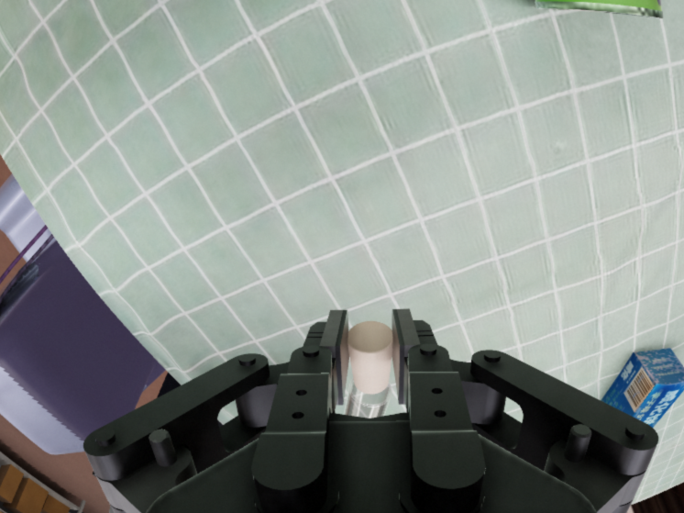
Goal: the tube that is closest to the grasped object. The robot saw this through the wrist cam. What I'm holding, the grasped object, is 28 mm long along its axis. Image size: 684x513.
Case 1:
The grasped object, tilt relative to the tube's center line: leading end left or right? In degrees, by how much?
10 degrees right
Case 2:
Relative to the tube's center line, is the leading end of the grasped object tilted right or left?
right
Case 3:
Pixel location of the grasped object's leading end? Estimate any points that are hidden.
(371,381)
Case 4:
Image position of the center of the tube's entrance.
(370,388)
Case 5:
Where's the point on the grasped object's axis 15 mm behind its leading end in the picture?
(370,358)
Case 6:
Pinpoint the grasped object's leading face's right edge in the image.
(388,383)
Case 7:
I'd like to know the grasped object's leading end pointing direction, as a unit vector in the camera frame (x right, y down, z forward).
[0.03, 0.81, 0.59]
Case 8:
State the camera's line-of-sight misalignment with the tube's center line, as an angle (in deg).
39
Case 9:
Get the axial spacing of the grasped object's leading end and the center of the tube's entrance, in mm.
3.0
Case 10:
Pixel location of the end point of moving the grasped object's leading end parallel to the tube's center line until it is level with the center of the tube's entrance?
(370,385)
